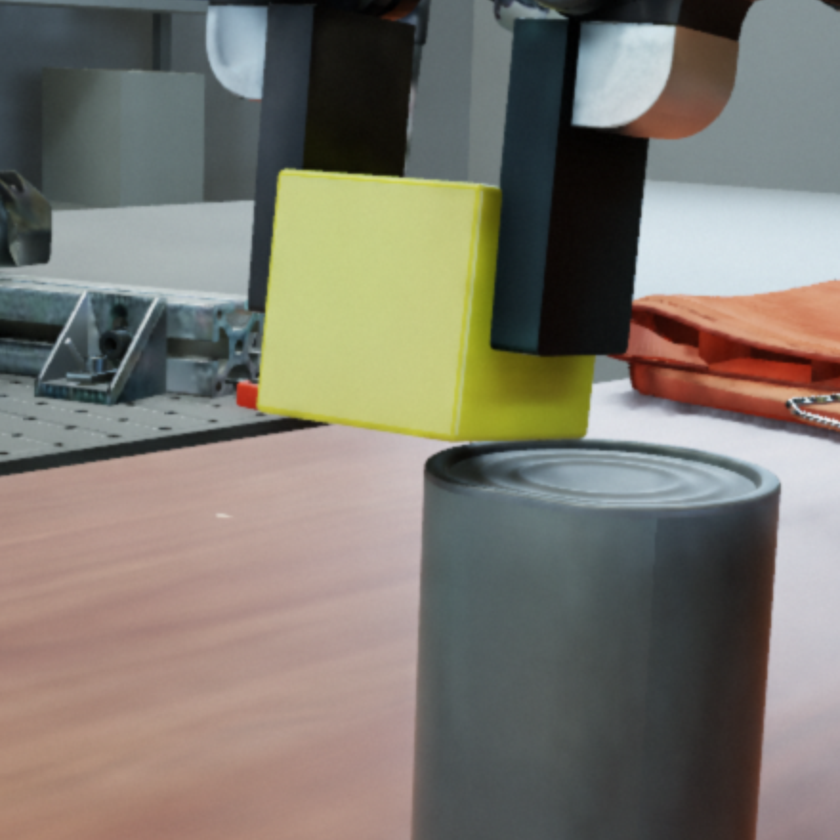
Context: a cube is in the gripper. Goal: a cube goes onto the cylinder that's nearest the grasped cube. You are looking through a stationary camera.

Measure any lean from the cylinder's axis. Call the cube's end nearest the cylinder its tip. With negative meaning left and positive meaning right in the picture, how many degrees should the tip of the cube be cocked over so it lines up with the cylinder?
3°

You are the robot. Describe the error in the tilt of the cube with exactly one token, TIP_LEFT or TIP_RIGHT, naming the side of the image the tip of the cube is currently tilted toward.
TIP_LEFT

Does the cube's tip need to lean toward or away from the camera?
It needs to lean away from the camera.

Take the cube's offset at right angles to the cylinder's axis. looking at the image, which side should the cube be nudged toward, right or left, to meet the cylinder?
right
